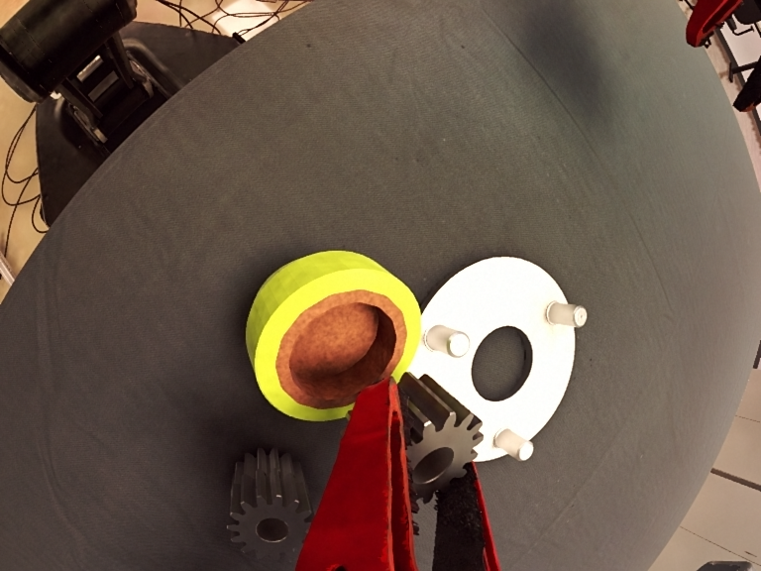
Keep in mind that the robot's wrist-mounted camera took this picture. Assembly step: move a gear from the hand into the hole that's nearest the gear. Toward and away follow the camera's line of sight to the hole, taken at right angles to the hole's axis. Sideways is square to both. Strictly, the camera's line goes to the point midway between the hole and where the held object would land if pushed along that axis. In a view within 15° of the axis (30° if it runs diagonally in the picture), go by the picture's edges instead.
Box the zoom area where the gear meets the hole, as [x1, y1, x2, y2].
[160, 210, 450, 500]
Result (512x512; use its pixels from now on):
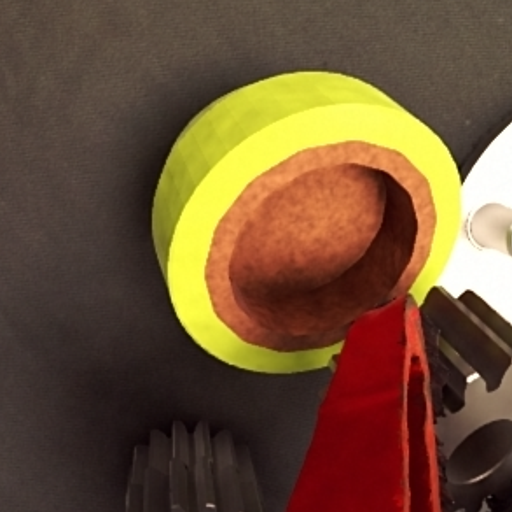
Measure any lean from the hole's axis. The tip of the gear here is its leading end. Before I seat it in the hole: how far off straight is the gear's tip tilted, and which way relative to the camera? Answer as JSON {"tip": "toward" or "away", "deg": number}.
{"tip": "away", "deg": 5}
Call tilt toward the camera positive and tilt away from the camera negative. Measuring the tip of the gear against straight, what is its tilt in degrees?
-5°
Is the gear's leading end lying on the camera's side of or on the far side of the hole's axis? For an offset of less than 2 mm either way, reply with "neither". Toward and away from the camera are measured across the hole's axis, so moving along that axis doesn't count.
Far side
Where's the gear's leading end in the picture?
[413, 372]
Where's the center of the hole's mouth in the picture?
[328, 256]
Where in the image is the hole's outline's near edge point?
[279, 186]
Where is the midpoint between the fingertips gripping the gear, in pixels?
[444, 377]
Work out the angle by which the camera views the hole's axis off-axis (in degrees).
43
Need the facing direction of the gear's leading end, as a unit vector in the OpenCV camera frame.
[-0.47, -0.32, 0.83]
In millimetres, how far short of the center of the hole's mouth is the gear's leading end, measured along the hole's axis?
23.9 mm
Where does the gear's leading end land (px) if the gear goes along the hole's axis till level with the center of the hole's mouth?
[361, 303]
